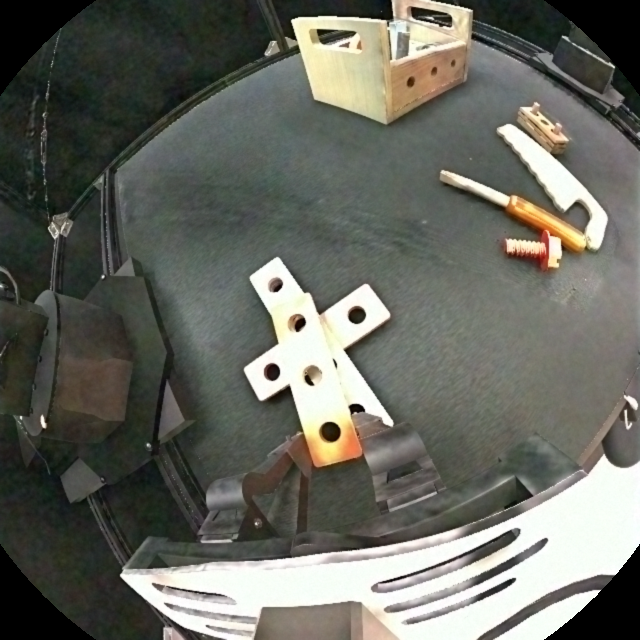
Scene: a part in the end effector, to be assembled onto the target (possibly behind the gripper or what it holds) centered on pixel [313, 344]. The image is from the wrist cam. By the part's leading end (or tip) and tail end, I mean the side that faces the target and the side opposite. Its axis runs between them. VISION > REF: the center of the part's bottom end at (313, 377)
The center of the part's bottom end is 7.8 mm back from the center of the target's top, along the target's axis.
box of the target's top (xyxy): [247, 255, 396, 450]
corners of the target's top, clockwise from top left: (247, 277), (277, 255), (396, 425), (357, 450)
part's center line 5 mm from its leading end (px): (311, 376)
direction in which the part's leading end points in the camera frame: [0.24, 0.32, 0.92]
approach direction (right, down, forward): [0.21, 0.26, 0.94]
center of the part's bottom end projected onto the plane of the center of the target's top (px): (316, 377)
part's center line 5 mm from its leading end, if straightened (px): (311, 376)
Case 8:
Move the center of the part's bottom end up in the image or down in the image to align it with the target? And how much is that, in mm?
22 mm up
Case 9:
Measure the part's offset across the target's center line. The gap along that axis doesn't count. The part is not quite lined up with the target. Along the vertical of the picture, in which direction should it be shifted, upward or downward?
Upward
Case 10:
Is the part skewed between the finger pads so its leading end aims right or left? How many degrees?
Unclear from this view: somewhere between 4 degrees left and 26 degrees right. A closer look or another angle would help.
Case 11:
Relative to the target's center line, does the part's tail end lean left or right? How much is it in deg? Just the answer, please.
2 degrees left
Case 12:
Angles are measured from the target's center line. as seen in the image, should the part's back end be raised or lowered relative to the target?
it should be lowered.
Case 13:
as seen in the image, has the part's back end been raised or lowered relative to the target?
it's been raised.
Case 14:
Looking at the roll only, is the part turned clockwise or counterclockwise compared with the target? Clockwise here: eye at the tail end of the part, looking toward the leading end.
clockwise
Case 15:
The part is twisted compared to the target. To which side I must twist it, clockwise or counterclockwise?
Counterclockwise
